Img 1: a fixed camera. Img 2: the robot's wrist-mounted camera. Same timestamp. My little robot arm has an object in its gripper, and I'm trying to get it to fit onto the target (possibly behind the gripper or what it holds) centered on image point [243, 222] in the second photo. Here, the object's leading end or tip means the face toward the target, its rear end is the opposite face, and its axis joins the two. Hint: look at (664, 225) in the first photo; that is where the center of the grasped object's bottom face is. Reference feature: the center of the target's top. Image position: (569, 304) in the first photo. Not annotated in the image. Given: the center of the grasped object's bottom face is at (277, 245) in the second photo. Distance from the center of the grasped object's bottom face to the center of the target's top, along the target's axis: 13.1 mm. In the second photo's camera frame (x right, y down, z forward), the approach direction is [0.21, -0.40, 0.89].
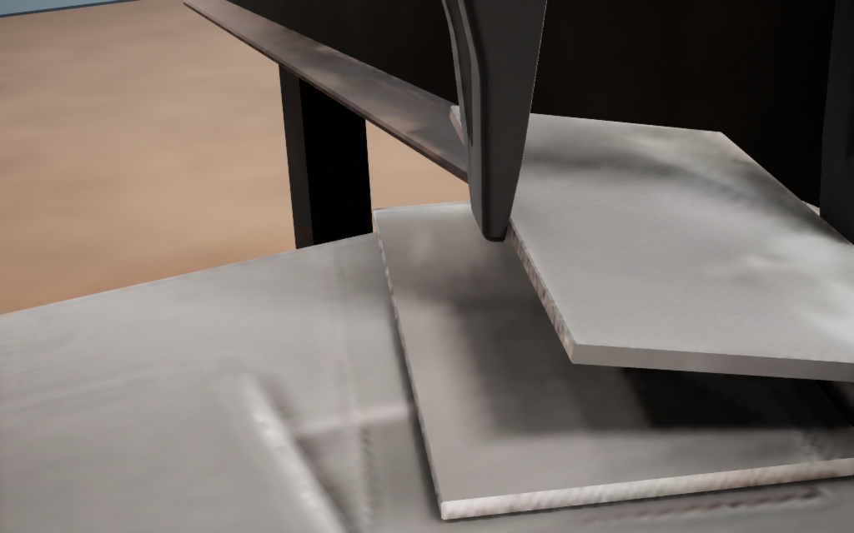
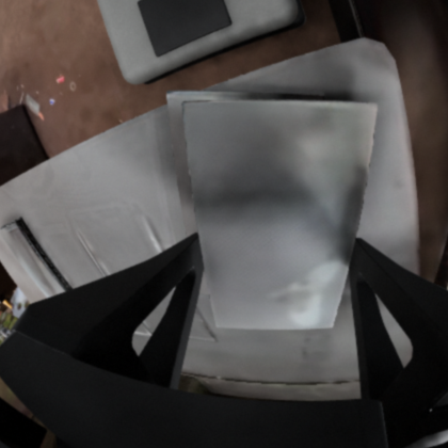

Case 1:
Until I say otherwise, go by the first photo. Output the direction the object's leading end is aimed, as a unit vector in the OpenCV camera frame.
[-0.13, 0.92, 0.37]

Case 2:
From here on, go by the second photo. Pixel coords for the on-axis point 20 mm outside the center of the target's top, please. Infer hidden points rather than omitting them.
(230, 252)

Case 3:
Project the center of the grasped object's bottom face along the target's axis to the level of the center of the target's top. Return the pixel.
(282, 226)

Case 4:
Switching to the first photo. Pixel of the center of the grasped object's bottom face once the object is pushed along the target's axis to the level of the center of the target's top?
(662, 293)

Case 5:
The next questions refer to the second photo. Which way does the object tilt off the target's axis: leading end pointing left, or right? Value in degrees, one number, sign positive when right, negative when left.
-10

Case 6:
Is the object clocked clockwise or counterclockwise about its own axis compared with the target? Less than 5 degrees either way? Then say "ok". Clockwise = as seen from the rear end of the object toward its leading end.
ok

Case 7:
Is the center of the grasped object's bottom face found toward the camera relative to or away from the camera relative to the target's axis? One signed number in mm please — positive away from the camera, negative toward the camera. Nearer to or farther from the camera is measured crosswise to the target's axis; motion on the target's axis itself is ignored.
-5.2

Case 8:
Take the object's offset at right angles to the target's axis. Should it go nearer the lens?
No

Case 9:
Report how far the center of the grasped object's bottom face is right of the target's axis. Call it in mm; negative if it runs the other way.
16.3
